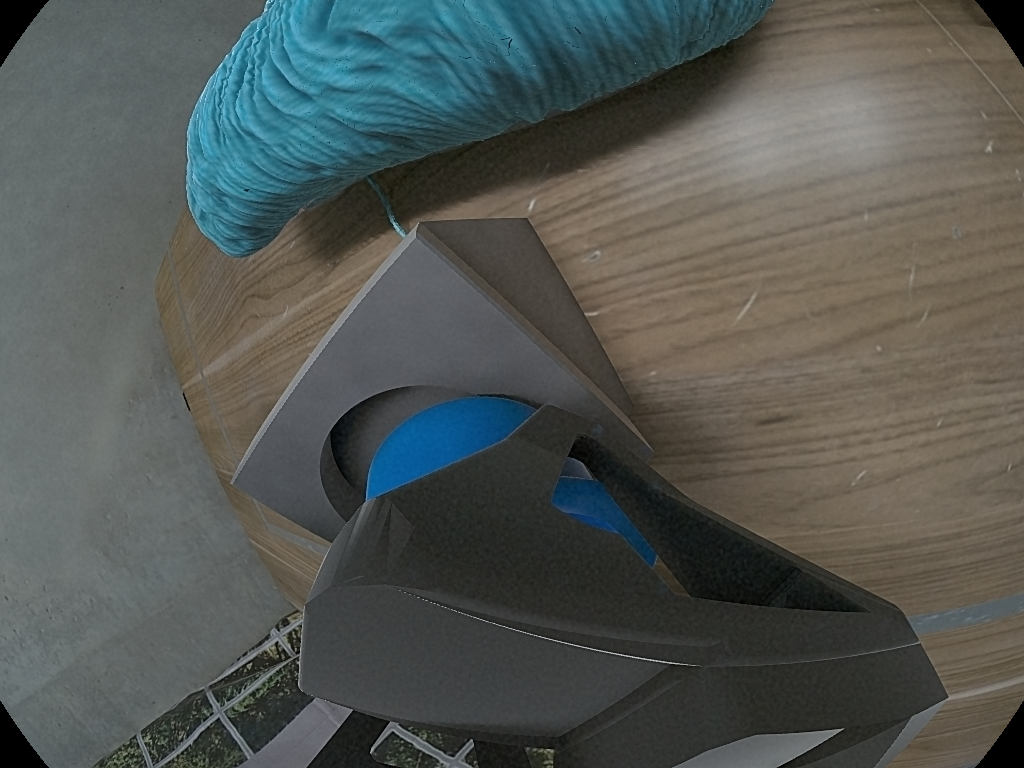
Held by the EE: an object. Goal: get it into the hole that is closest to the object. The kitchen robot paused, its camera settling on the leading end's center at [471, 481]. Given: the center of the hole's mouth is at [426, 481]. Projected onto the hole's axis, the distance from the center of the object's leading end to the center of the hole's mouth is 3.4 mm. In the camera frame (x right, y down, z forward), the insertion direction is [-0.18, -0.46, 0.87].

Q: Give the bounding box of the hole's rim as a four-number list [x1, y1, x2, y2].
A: [319, 385, 532, 550]
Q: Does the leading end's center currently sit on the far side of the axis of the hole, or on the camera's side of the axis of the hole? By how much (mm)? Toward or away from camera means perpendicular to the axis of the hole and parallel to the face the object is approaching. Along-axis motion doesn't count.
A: 1 mm to the camera's side
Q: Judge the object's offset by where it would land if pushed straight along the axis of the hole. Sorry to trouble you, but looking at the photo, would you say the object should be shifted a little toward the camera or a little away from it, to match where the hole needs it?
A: away
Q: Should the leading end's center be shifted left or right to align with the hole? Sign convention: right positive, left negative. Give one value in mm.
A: -14
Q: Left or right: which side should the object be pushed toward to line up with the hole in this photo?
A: left
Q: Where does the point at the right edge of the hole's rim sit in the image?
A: [532, 471]
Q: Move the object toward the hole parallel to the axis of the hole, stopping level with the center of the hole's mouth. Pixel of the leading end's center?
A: [470, 474]
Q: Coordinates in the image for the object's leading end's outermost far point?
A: [474, 543]
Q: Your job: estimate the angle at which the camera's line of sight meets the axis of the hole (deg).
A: 41
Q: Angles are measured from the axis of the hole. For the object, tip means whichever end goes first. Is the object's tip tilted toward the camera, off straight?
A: Yes.
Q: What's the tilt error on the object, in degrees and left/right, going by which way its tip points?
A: 3° left
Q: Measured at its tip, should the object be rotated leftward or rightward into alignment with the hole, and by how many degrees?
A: Rightward, 3°
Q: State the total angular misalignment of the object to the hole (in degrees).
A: 4
